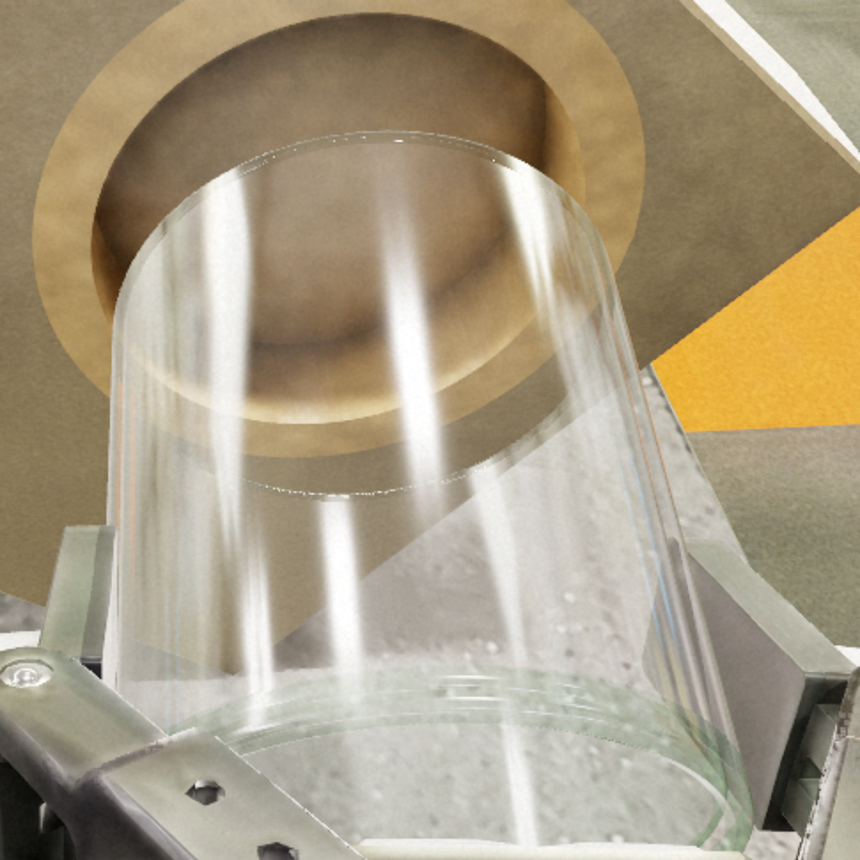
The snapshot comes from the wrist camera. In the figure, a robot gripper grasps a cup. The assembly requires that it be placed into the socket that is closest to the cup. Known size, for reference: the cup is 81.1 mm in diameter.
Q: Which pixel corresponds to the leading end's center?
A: (357,340)

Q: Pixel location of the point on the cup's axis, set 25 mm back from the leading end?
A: (370,453)

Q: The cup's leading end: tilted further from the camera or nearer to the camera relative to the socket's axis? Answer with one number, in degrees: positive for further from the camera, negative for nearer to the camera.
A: 0

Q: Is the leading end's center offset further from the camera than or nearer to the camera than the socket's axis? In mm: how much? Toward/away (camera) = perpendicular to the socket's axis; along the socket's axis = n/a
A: 7.6 mm further

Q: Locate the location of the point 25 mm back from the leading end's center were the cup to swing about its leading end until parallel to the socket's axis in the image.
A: (385,449)

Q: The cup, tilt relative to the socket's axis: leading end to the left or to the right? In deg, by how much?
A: 5° right

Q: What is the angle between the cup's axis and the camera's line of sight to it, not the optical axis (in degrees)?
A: 44

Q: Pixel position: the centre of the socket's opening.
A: (337,250)

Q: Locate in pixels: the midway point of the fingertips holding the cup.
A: (374,563)

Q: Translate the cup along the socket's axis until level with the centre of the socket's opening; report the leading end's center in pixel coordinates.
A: (343,285)

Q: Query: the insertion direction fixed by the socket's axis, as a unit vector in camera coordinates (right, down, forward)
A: [-0.07, -0.76, 0.65]

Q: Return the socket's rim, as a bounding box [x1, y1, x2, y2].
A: [91, 13, 584, 423]

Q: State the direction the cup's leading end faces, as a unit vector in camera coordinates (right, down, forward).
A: [0.02, -0.78, 0.62]

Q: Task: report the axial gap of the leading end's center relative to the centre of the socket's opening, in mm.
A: 14.4
